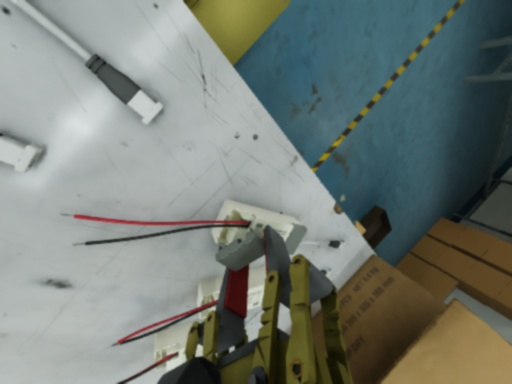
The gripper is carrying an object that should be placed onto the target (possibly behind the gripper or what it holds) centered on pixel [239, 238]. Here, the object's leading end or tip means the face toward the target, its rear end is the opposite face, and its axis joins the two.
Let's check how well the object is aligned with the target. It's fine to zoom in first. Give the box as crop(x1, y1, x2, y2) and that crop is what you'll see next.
crop(200, 210, 300, 310)
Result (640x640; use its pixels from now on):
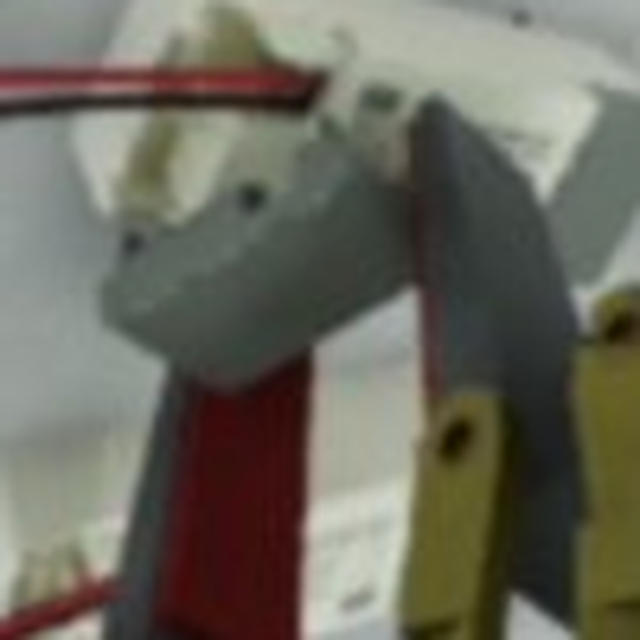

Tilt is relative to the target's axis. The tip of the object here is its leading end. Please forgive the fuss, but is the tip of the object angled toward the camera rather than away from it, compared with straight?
Yes

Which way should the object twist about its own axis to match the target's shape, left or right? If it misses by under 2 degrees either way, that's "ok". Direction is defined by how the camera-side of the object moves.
left

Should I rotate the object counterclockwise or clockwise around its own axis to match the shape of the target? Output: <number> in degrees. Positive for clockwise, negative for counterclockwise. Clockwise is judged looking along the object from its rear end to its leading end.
-25

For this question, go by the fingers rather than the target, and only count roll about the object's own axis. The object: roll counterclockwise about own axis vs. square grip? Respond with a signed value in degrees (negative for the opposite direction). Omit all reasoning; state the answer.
-8

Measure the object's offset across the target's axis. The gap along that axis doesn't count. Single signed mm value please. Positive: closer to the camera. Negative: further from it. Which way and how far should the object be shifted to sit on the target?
-2.5

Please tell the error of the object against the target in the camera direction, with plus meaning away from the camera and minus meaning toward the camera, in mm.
-2.5 mm

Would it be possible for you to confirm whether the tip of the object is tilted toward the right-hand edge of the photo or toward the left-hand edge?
It is tilted toward the right-hand edge.

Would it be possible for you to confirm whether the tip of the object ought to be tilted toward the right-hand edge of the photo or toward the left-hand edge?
It ought to be tilted toward the left-hand edge.
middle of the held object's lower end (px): x=267, y=203
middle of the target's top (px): x=251, y=180
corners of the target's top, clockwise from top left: x=241, y=120, x=312, y=131, x=260, y=237, x=188, y=230
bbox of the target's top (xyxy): [188, 120, 312, 237]
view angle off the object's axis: 51 degrees
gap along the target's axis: 8.2 mm
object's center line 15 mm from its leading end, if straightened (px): x=307, y=273
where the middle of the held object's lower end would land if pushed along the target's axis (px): x=247, y=168
